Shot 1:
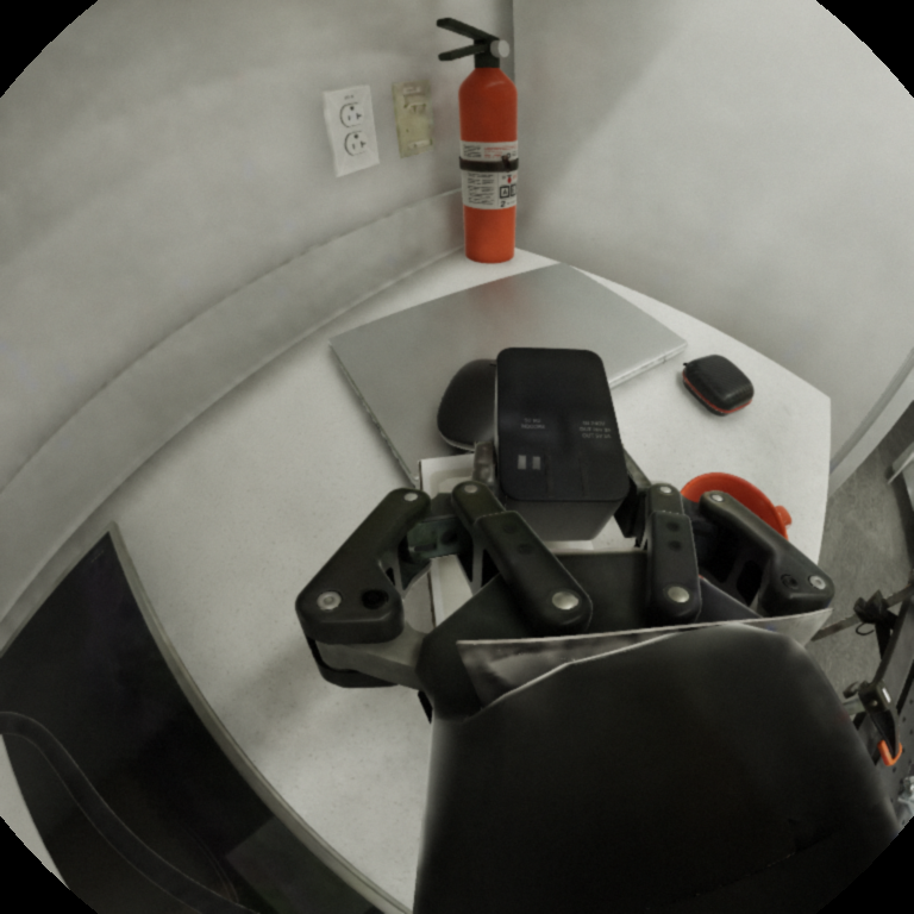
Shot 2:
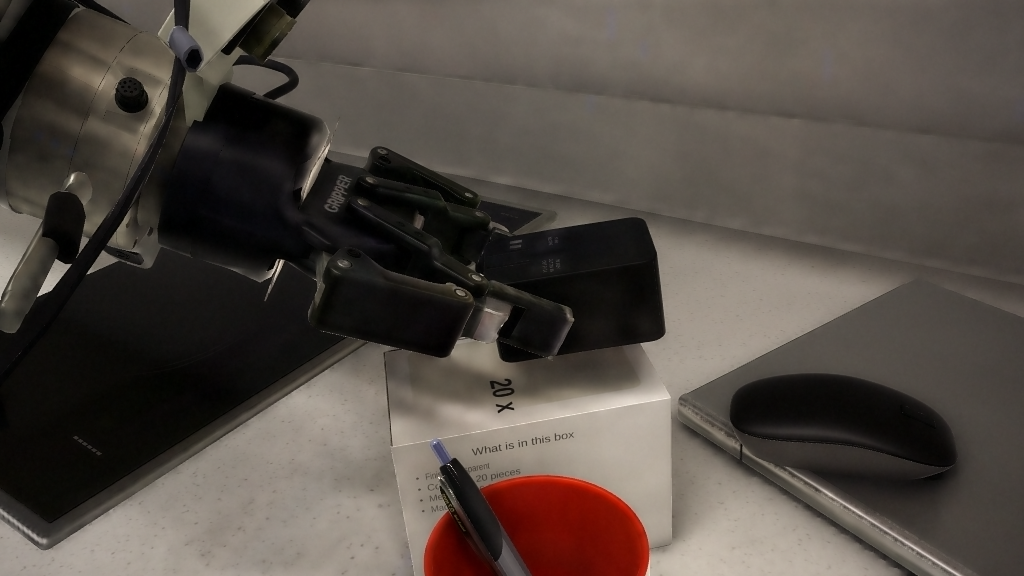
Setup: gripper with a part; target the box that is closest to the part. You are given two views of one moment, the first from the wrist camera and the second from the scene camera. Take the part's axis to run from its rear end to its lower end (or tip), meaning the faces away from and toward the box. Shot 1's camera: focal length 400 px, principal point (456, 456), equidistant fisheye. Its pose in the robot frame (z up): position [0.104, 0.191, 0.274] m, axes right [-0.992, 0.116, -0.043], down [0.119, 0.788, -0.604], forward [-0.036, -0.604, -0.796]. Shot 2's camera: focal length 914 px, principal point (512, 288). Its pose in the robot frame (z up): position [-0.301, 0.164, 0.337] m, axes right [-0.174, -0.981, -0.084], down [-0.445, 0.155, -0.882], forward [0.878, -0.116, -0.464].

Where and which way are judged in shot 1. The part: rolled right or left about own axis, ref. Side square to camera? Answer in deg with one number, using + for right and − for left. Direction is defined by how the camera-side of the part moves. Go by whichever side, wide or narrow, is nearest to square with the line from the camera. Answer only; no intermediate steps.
17

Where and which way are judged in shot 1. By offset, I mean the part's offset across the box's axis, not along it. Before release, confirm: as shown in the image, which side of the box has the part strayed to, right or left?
Right

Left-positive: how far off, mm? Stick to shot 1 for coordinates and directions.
-7 mm

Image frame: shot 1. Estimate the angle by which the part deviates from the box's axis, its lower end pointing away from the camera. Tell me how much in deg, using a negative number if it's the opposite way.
5

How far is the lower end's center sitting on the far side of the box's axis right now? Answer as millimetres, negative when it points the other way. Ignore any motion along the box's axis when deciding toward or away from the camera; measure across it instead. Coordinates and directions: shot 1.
33

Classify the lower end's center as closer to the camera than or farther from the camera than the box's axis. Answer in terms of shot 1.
Farther

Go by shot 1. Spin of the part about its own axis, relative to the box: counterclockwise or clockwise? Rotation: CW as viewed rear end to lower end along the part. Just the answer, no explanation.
Clockwise

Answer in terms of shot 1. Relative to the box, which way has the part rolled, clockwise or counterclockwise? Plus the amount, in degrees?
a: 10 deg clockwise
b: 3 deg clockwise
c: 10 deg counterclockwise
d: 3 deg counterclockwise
a

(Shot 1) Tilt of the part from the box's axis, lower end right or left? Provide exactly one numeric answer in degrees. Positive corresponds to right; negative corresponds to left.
-1

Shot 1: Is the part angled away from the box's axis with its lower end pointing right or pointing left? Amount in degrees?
1 deg left
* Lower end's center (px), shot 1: (545, 465)
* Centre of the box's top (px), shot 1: (511, 554)
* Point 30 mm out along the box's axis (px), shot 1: (516, 527)
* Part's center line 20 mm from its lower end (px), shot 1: (551, 442)
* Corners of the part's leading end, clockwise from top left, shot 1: (494, 402), (583, 405), (602, 541), (494, 541)
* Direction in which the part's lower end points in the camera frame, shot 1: [0.05, 0.53, 0.85]
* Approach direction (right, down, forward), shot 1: [0.04, 0.60, 0.80]
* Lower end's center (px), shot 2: (579, 325)
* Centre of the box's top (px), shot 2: (517, 372)
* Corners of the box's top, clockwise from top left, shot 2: (381, 350), (622, 310), (674, 397), (390, 447)
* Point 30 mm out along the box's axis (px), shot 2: (512, 319)
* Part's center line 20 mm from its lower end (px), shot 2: (573, 288)
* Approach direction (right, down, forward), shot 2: [0.08, 0.88, 0.46]
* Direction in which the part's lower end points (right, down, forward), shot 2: [0.18, 0.87, 0.46]
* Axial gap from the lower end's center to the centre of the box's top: 32 mm
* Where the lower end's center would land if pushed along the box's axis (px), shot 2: (582, 383)
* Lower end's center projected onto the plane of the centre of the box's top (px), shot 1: (536, 501)

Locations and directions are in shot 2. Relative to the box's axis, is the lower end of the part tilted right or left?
Right

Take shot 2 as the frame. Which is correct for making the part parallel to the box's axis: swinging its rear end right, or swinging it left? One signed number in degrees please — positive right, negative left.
5
